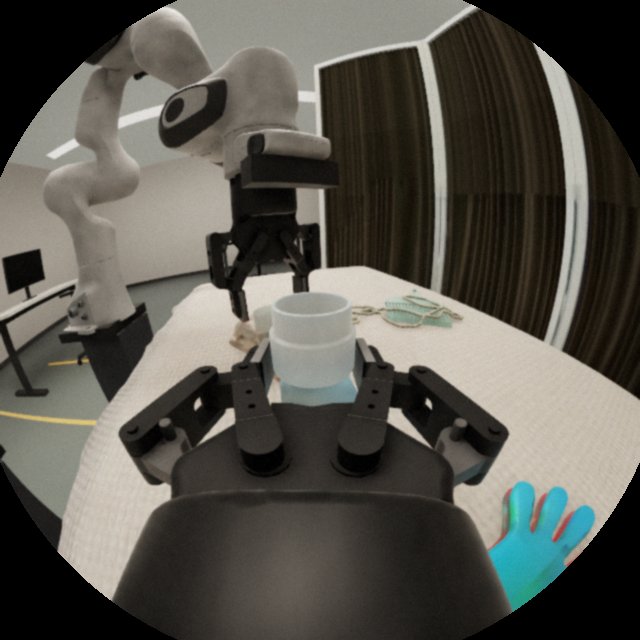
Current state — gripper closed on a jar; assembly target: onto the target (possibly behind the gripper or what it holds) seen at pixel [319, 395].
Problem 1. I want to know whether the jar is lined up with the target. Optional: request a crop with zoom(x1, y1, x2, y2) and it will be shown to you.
zoom(240, 280, 420, 460)
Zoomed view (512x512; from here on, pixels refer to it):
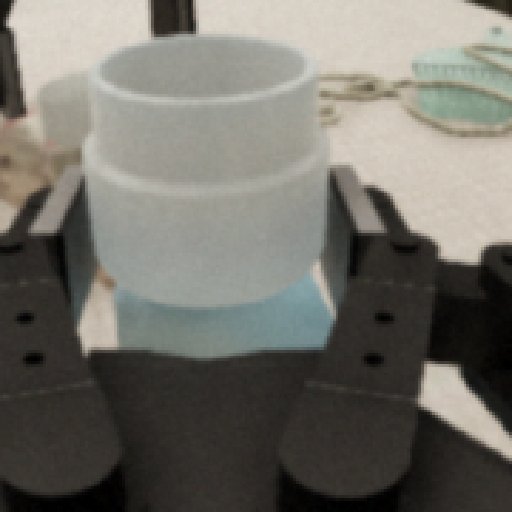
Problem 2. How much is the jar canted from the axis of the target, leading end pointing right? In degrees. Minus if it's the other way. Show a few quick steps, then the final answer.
Leading end at [209, 241]
30 mm back along its center line: [204, 114]
If it were straight, that would be at [201, 115]
The difference has a component of 3.0 px right
At about 4.99 px/mm, that's 3.0 / 4.99 = 0.6 mm
Its top leans asin(0.6 / 30) = 1° that way, so its leading end points left
Final answer: -1
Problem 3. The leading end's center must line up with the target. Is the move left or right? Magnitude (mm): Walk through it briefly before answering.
Leading end at [209, 241], target at [226, 328]
Gap along the axis ≈ 22.4 mm
Pushed straight on, it lands at [214, 320]
Its miss has a component of 11.2 px left
Scale that way ≈ 4.27 px/mm
Offset = 11.2 / 4.27 = 2.6 mm
Final answer: Right, 2.6 mm
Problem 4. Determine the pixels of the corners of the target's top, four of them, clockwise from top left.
[113, 282], [302, 256], [365, 378], [125, 418]
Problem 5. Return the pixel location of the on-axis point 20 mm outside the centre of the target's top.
[222, 258]
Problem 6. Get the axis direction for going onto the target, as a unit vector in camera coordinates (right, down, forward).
[0.04, 0.93, 0.38]
